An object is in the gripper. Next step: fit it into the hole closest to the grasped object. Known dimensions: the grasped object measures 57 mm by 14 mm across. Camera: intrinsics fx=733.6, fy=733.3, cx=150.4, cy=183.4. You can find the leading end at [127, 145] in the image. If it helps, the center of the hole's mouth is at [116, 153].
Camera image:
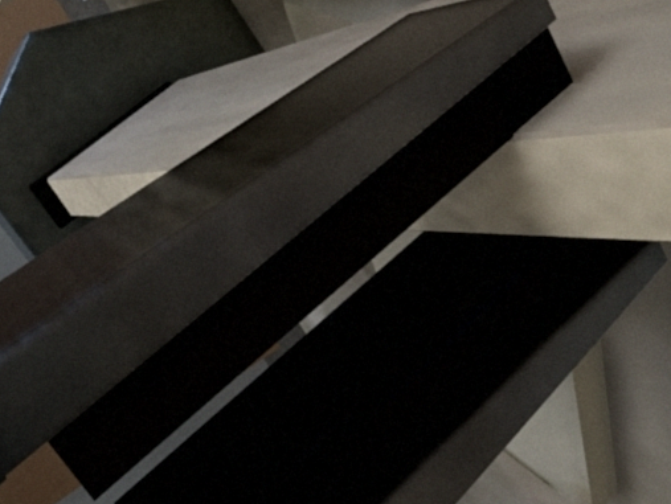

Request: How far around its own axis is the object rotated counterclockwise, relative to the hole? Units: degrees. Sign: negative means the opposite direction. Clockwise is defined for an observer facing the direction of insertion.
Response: -1
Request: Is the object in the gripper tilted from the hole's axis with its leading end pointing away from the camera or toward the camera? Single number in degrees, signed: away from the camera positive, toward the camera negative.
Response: -9
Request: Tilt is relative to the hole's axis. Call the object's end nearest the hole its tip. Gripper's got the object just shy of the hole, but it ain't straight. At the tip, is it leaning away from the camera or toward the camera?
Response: Toward
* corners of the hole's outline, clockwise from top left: [27, 186], [168, 80], [198, 122], [60, 229]
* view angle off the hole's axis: 15 degrees
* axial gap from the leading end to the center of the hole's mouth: 14 mm
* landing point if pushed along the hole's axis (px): [115, 148]
